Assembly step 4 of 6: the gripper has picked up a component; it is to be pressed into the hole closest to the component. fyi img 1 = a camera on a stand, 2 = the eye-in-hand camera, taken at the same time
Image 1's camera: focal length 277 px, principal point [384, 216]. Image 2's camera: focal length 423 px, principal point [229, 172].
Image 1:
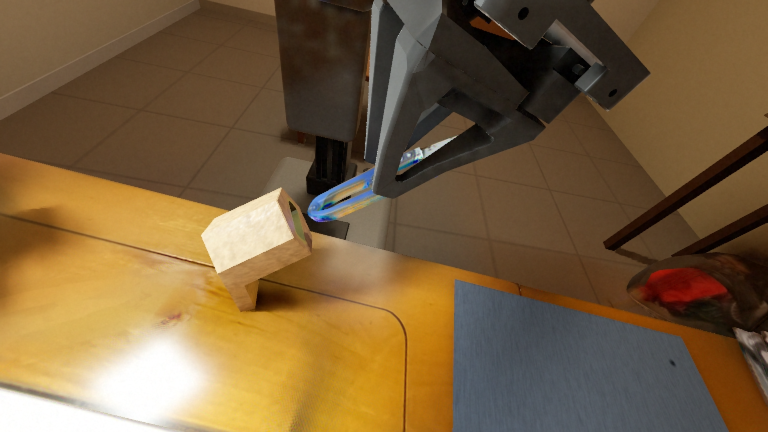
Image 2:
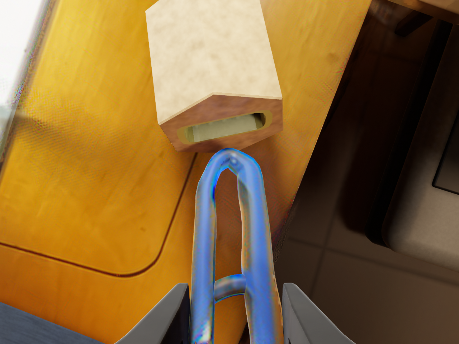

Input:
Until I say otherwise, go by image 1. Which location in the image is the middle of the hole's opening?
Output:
[296, 220]

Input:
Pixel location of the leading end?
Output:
[309, 214]

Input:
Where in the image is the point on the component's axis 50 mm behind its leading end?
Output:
[382, 181]

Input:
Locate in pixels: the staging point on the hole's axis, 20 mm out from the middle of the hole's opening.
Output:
[326, 206]

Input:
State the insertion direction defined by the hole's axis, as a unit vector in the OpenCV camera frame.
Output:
[-0.91, 0.42, -0.02]

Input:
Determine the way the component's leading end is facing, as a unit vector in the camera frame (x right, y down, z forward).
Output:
[-0.90, 0.39, 0.17]

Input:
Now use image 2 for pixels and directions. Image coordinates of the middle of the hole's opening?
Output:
[225, 128]

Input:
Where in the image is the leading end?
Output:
[229, 151]

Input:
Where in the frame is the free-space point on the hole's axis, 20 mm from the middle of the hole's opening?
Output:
[234, 183]

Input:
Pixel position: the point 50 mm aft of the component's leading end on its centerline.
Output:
[232, 308]

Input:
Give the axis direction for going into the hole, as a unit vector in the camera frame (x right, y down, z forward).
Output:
[-0.16, -0.92, 0.35]

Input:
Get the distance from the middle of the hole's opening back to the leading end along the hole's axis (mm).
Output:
8.5 mm

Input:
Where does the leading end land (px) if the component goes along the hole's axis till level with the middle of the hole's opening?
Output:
[225, 128]

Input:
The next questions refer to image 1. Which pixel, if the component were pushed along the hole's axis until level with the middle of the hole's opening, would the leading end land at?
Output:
[296, 220]

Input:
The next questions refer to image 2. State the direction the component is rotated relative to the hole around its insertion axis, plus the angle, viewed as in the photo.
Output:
clockwise, 9°

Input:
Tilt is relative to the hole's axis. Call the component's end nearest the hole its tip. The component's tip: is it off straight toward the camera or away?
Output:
Away, by 8°.
